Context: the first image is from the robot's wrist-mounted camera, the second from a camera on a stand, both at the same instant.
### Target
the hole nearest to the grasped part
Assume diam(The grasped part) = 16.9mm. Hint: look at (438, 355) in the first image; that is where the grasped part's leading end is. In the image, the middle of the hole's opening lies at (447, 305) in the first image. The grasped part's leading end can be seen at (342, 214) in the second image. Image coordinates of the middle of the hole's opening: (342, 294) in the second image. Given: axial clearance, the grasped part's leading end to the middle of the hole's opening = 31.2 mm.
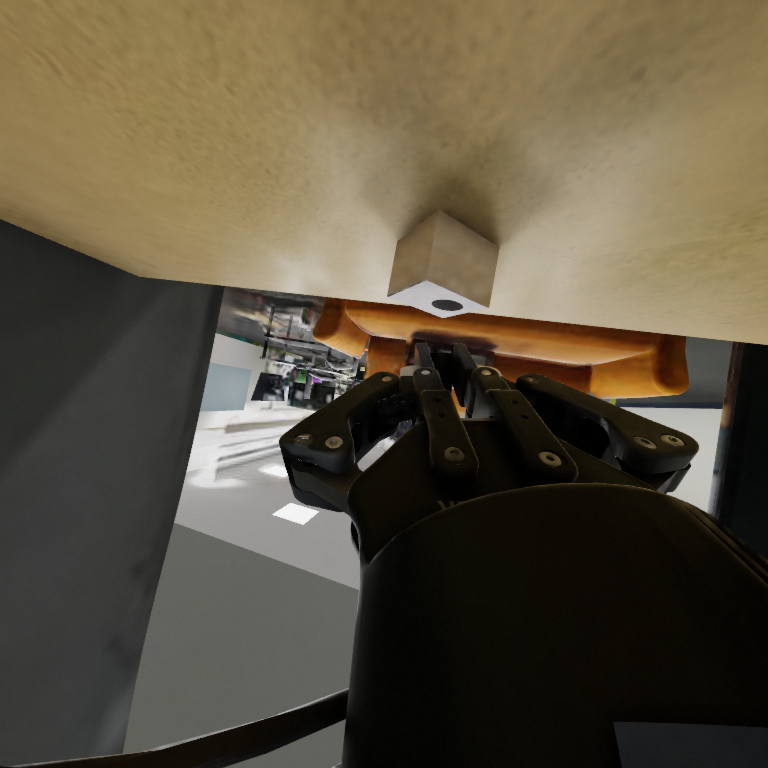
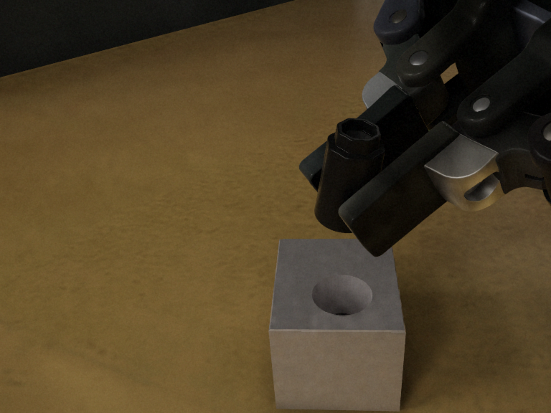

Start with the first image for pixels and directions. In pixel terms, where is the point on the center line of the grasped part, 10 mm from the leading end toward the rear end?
(438, 371)
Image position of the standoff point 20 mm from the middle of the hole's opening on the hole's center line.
(441, 337)
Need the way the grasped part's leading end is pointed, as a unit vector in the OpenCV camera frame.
[0.02, -0.99, 0.10]
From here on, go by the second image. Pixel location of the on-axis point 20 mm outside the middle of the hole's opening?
(341, 244)
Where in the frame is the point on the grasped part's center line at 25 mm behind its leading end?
(356, 142)
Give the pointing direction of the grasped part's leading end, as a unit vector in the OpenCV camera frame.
[-0.07, 0.77, 0.64]
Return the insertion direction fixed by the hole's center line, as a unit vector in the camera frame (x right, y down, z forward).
[0.06, 0.84, 0.54]
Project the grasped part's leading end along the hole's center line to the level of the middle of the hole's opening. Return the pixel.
(342, 294)
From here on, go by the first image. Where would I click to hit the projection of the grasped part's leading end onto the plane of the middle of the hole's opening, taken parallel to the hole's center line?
(447, 305)
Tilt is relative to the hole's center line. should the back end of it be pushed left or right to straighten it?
left
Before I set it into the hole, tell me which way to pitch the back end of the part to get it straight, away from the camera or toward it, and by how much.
Away from the camera by 2°
